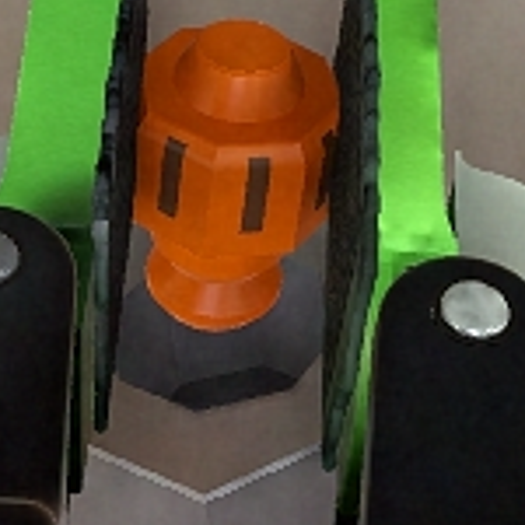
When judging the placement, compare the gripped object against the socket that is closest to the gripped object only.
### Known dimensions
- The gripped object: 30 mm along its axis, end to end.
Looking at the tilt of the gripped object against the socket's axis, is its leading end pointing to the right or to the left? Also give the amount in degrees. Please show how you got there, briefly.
Leading end at (211, 296)
30 mm back along its center line: (243, 45)
If it were straight, that would be at (167, 41)
The difference has a component of 74.4 px to the right
At about 11.52 px/mm, that's 74.4 / 11.52 = 6.5 mm
Its back end leans asin(6.5 / 30) = 13° that way, so its leading end points to the left
Answer: 13° left
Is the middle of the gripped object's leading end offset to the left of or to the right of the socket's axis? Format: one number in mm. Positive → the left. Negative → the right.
+0.5
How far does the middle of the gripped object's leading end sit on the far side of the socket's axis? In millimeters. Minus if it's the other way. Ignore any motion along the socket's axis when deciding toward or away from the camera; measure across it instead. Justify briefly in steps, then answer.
Leading end at (211, 296), socket at (221, 322)
Gap along the axis ≈ 6.6 mm
Pushed straight in, it lands at (219, 345)
Its miss has a component of 22.2 px nearer to the camera
Scale that way ≈ 6.95 px/mm
Offset = 22.2 / 6.95 = 3.2 mm
Answer: -3.2
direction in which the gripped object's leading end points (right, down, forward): [-0.10, 0.80, 0.59]
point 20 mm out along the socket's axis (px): (194, 167)
